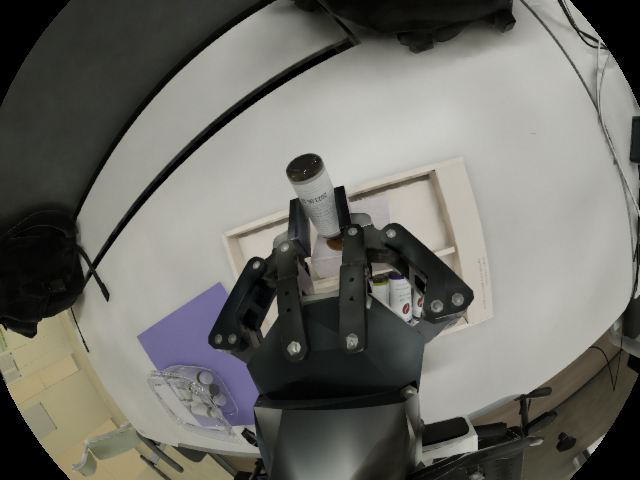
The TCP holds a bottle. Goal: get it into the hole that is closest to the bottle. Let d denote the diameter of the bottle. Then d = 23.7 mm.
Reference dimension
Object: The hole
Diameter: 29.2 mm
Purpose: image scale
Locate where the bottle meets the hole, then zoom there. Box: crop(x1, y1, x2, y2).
crop(260, 120, 410, 270)
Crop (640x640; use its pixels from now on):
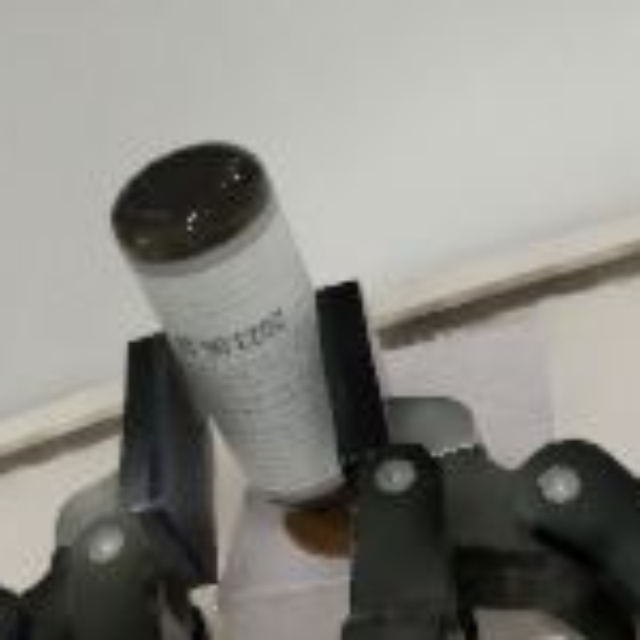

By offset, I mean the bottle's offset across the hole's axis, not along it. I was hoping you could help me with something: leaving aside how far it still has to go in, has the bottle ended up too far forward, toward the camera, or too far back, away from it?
back

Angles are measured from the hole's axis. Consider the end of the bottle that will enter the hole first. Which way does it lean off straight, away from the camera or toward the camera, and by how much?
Away from the camera, 13.2°

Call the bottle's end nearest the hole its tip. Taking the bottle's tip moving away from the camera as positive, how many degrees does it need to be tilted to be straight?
-13.2°
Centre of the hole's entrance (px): (364, 495)
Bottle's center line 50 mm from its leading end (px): (226, 280)
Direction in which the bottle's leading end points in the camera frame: [0.32, 0.57, 0.75]
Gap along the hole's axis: 5.8 mm
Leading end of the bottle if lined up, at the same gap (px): (355, 472)
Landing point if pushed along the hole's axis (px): (328, 502)
